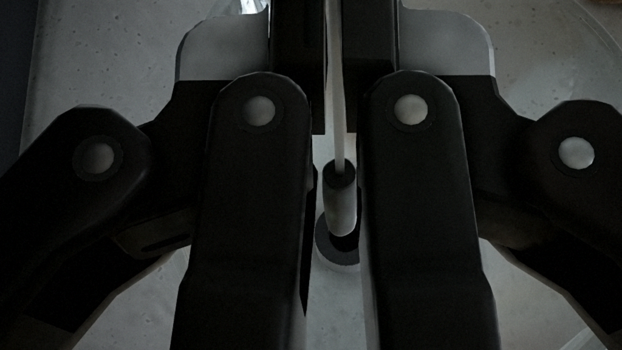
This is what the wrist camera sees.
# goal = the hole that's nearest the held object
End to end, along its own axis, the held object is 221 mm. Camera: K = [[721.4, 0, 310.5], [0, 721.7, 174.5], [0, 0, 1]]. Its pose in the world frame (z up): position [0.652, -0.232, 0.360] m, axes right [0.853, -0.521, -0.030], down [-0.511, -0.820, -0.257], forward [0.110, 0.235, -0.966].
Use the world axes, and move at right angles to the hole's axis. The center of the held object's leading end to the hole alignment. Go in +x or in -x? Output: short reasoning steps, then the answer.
Move right ≈ 2.8 mm, along [0.85, -0.52, 0.00]
Move down in the image ≈ -0.6 mm, along [-0.52, -0.85, 0.00]
x: 2.8 × 0.85 + -0.6 × -0.52 = 2.7 mm
So: +x
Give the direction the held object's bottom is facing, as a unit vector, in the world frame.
[0.01, -0.02, -1.00]
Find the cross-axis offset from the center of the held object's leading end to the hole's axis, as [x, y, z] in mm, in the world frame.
[2.7, -1.0, 0.0]
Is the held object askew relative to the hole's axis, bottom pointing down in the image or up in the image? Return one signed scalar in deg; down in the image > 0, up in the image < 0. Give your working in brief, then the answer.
Bottom at [340, 222]
50 mm back along its center line: [340, 194]
If it were straight, that would be at [342, 195]
The difference has a component of 1.4 px up in the image
At about 2.75 px/mm, that's 1.4 / 2.75 = 0.5 mm
Its top leans asin(0.5 / 50) = 1° that way, so its bottom points down in the image
So: 1
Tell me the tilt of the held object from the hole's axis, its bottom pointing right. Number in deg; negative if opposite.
1
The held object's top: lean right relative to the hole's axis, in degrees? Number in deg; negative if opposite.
-1
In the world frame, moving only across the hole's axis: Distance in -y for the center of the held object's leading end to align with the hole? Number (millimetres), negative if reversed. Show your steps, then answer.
Move right ≈ 2.8 mm, along [0.85, -0.52, 0.00]
Move down in the image ≈ -0.6 mm, along [-0.52, -0.85, 0.00]
y: 2.8 × -0.52 + -0.6 × -0.85 = -0.9 mm
So: 0.9
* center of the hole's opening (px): [346, 233]
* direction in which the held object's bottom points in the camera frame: [0.04, 0.27, 0.96]
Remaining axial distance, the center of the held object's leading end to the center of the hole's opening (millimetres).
Can't tell exactly when looking along the axis: about 17 to 51 mm. A look from the side would settle it.
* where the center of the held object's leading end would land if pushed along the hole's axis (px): [340, 234]
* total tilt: 1 degree
